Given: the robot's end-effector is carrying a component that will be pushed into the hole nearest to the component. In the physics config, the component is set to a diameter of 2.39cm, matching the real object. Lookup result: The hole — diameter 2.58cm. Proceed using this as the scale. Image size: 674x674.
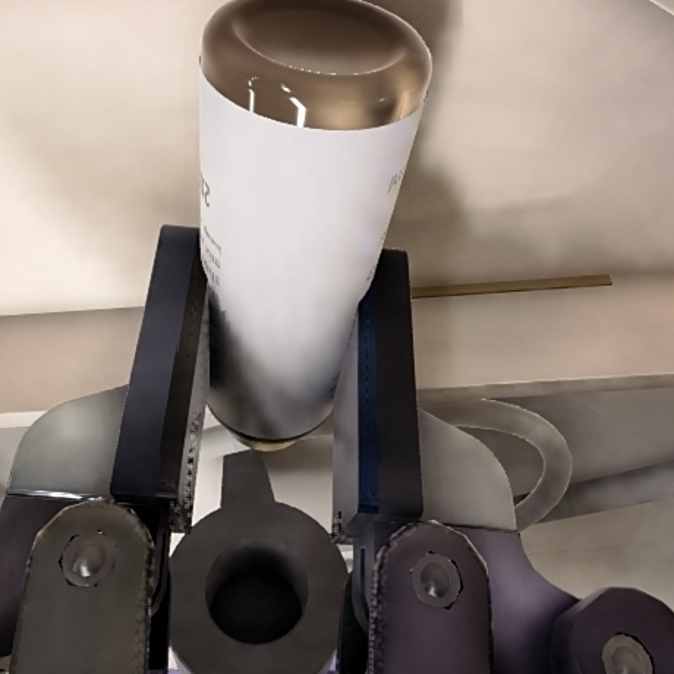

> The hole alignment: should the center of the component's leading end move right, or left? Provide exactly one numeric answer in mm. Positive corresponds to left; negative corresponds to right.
0

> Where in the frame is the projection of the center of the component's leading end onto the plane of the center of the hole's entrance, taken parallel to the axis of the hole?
(260, 542)

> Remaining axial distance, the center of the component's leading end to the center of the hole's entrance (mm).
62 mm

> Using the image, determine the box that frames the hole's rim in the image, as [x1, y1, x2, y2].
[204, 537, 308, 644]

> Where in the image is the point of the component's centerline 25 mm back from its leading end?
(278, 325)

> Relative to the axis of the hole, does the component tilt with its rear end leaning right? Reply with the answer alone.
yes

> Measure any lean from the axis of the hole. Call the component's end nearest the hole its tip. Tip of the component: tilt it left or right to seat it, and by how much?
Right by 3.0°

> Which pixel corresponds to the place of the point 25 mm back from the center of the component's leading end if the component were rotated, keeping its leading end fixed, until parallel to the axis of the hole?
(270, 323)

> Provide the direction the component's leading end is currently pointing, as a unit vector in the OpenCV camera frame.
[-0.11, 0.65, 0.75]

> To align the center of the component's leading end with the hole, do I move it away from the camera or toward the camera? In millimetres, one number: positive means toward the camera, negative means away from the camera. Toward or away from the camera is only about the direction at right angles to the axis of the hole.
11

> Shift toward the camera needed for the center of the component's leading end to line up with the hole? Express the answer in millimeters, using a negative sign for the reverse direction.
11

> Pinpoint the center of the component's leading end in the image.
(266, 412)
